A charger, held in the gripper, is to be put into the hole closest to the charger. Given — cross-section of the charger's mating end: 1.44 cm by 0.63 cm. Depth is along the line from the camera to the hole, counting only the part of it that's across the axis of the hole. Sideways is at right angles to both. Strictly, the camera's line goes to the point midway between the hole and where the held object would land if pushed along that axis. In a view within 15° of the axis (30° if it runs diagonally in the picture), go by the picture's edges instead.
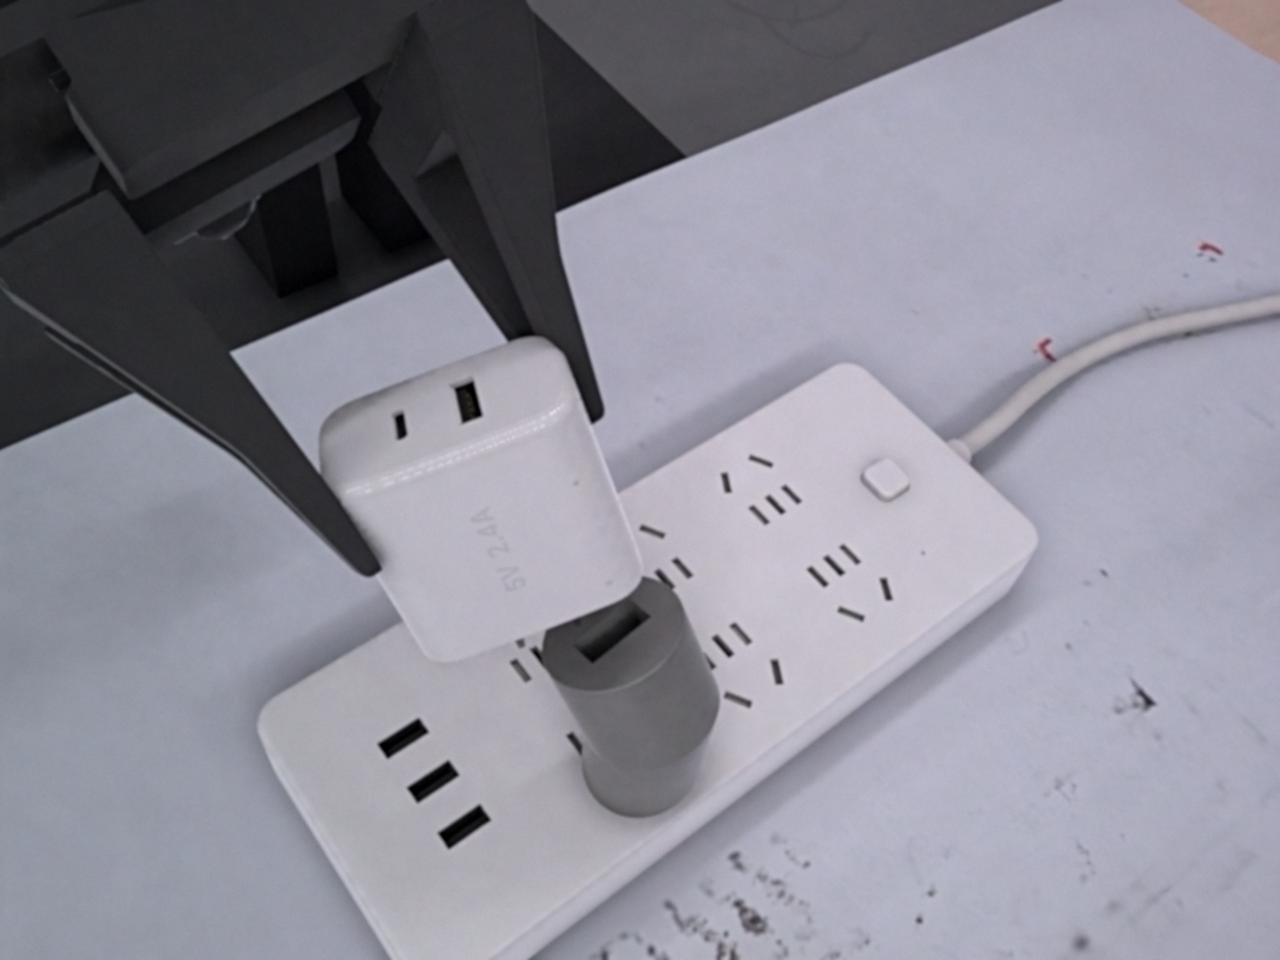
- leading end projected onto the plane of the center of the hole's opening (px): (557, 645)
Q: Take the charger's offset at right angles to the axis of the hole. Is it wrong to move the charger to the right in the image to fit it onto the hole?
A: No
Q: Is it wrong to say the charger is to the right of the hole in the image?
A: Yes
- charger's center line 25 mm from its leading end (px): (513, 557)
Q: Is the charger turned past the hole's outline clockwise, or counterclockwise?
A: clockwise
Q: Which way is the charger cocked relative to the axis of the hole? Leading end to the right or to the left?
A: left
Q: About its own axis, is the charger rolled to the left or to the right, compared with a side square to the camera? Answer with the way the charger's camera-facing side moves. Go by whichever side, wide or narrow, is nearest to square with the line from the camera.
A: left
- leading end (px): (550, 632)
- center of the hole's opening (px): (611, 630)
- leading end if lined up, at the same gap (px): (604, 617)
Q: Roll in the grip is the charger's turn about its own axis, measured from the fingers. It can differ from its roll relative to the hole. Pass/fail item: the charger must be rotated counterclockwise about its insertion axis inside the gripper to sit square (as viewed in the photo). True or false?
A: True
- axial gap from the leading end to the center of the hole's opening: 5 mm
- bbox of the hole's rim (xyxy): [571, 598, 651, 664]
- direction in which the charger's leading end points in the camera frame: [0.25, 0.69, 0.68]
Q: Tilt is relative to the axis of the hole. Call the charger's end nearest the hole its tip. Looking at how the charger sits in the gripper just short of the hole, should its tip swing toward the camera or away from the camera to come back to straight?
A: Its tip should swing 4° toward the camera.
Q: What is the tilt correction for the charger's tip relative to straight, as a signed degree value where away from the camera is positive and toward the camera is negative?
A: -4°
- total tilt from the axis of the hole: 5 deg
